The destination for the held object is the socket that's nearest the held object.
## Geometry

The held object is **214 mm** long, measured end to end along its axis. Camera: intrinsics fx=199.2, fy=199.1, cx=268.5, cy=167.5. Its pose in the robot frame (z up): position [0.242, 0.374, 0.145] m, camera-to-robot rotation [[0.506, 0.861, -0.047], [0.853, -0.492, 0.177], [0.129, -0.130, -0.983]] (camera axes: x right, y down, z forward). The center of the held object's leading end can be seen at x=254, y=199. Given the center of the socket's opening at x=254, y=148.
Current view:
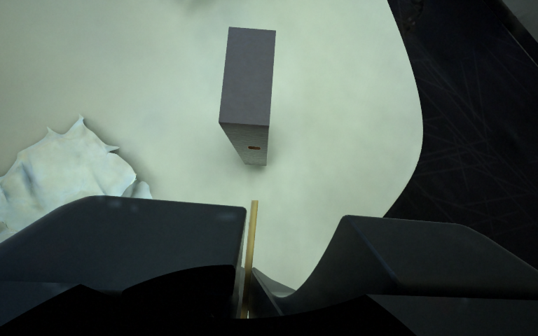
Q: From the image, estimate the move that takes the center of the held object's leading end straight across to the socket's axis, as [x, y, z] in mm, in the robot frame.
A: [-1.7, -2.5, 2.8]

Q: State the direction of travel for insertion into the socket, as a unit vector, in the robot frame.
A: [-0.82, 0.57, 0.00]

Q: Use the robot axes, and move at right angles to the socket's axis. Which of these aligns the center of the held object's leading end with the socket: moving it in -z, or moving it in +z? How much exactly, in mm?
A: Unclear from this view: somewhere between 5.0 mm -z and 7.0 mm +z. I'd look again from closer, or from another side.

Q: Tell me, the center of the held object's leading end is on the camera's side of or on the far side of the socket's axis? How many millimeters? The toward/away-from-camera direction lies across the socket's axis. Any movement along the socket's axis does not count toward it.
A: Can't tell exactly from this view: probably between 6.0 mm to the camera's side and 6.0 mm to the far side. A closer look or another angle would help.

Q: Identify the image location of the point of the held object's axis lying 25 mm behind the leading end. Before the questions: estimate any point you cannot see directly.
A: x=250, y=243

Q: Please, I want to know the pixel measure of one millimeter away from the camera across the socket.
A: 0.4

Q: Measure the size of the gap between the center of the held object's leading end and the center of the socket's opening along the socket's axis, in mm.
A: 30.9

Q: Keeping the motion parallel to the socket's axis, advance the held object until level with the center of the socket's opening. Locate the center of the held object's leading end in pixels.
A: x=258, y=149
